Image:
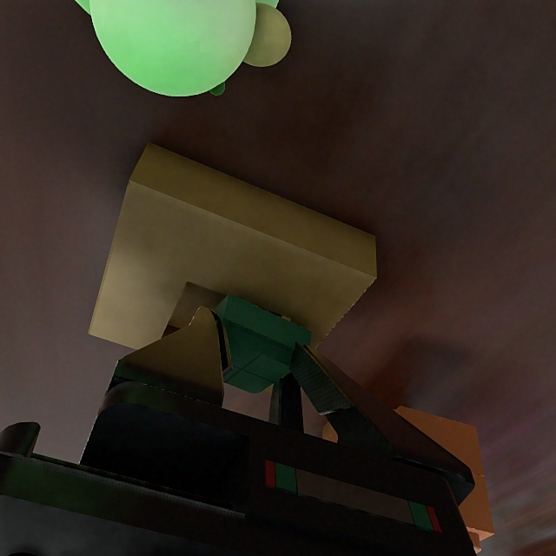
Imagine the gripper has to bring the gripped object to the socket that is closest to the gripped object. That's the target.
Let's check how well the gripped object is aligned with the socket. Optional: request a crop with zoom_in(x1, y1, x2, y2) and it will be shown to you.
zoom_in(110, 190, 400, 480)
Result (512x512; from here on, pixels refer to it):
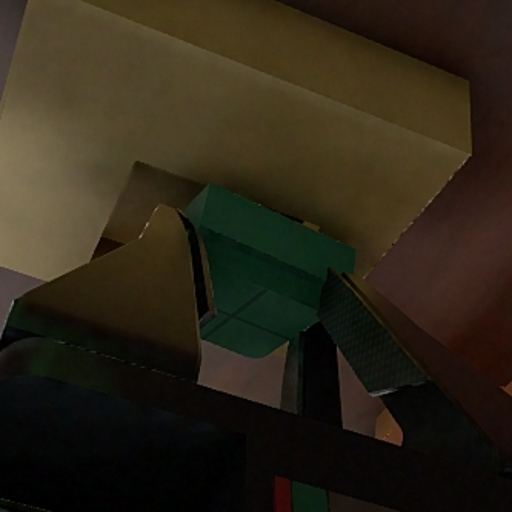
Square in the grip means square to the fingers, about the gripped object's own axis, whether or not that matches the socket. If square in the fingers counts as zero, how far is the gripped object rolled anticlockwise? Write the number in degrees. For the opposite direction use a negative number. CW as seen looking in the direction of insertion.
-8
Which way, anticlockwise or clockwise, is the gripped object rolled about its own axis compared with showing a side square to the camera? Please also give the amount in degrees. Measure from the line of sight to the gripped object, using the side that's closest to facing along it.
clockwise, 23 deg
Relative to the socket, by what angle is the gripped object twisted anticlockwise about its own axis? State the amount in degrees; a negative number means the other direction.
-9
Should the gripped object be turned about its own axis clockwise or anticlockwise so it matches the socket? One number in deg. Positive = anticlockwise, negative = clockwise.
9
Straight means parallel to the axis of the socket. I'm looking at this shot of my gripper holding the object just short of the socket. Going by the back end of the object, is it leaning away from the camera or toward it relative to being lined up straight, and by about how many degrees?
Away from the camera, 5°
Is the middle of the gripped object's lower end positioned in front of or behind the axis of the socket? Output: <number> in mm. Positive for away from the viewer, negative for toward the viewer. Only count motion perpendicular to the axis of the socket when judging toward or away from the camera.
-4.0
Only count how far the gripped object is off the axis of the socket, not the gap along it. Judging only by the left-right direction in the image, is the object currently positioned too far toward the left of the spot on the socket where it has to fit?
No
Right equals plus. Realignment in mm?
-9.0 mm
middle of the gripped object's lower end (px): (244, 252)
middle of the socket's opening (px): (198, 247)
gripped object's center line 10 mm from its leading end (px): (236, 296)
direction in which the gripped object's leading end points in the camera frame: [0.13, -0.77, 0.63]
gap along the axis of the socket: 2.0 mm
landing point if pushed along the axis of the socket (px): (246, 244)
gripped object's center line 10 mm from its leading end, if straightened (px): (236, 294)
